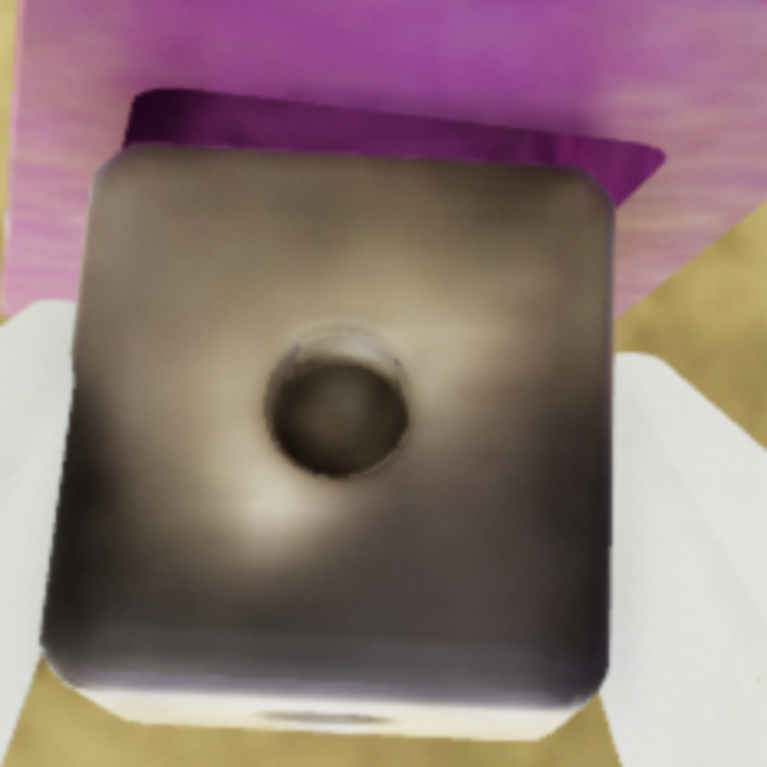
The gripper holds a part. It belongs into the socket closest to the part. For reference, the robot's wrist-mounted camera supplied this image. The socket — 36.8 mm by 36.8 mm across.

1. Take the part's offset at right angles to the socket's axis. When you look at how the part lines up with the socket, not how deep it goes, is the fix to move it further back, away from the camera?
Yes
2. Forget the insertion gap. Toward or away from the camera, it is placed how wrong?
Too much toward the camera
